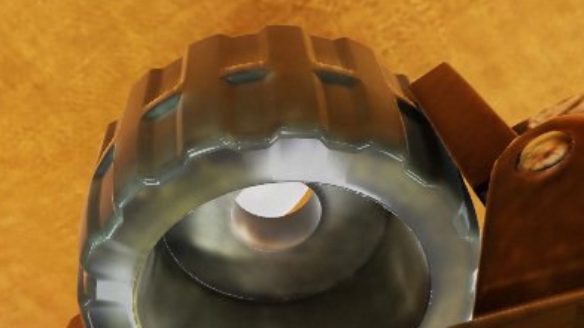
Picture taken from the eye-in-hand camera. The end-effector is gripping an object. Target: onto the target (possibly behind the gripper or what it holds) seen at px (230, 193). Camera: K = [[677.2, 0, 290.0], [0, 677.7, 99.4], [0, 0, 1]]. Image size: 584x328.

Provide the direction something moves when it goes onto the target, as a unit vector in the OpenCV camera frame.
[-0.07, -0.46, 0.89]

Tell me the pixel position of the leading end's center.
x=272, y=180

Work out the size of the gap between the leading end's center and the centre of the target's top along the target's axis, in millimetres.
0.8 mm

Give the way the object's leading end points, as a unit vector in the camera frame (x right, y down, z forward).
[-0.08, -0.48, 0.87]

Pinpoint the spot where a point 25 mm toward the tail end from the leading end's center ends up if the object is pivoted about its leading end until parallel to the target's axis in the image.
x=280, y=277

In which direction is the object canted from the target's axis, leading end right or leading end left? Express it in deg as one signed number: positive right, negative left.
-0.9

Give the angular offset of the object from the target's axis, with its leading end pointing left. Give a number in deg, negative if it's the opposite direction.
0.9

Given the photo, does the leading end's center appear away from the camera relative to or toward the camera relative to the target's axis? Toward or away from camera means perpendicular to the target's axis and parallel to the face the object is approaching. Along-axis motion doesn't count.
toward

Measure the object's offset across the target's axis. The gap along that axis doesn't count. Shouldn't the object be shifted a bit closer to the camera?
No

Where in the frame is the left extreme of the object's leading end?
x=99, y=188

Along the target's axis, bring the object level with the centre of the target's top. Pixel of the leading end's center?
x=272, y=178

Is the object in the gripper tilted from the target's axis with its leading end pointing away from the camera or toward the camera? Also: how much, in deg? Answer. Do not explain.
toward, 1.4°

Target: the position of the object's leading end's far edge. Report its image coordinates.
x=274, y=304

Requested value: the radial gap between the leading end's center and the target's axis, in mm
8.3 mm
